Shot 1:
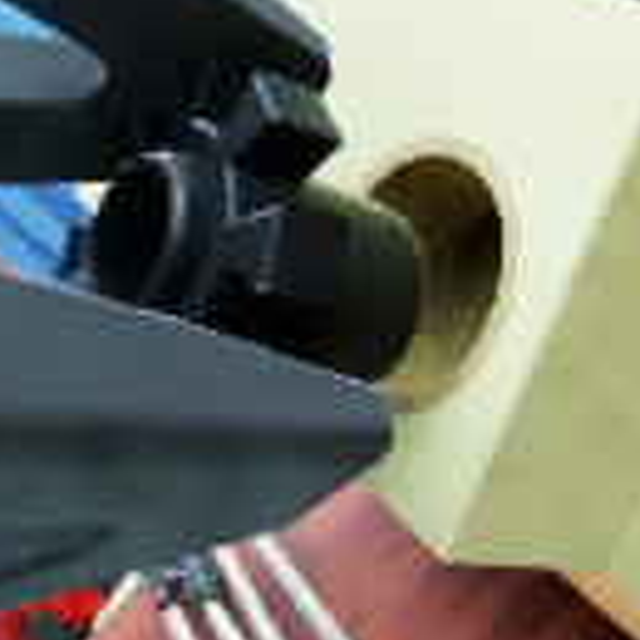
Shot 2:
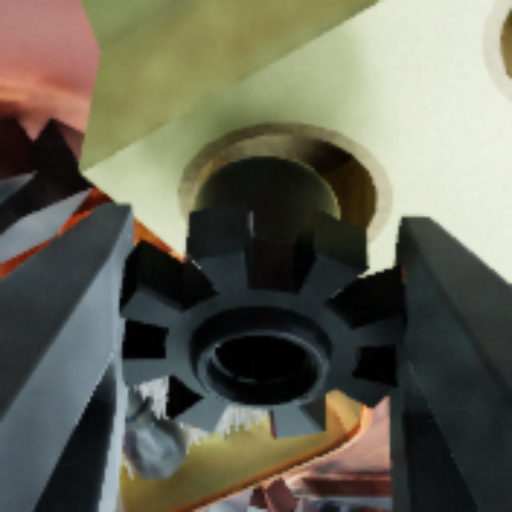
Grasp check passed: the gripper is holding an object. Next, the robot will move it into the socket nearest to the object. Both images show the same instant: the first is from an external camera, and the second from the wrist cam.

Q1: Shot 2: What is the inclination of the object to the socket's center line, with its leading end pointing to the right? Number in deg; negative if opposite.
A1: -0.3

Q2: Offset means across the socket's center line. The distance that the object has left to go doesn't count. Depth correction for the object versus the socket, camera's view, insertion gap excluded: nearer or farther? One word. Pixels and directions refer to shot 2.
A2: farther

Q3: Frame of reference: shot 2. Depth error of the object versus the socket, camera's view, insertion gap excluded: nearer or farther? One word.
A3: nearer

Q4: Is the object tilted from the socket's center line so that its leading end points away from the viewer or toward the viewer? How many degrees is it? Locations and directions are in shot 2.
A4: away, 1.0°

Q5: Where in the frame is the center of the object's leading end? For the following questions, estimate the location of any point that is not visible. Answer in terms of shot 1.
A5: (368, 301)

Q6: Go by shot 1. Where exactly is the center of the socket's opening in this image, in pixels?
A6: (411, 270)

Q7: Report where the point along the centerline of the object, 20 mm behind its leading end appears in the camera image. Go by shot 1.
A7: (124, 239)

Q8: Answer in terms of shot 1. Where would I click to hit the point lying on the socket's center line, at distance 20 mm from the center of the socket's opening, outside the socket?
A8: (184, 203)

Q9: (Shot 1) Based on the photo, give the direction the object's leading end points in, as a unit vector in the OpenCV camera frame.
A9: [0.72, 0.28, 0.63]

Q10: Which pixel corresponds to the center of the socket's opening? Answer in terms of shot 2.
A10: (285, 201)

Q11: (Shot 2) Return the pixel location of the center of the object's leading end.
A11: (265, 202)

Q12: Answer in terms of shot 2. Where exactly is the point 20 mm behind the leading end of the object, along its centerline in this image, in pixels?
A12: (260, 371)

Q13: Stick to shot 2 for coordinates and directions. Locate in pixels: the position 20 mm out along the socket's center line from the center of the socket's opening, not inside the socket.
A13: (281, 367)

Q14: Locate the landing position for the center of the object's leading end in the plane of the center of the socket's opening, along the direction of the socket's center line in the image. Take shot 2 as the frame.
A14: (266, 183)

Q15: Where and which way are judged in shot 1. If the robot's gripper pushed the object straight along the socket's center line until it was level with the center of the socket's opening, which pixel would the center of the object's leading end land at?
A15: (394, 308)
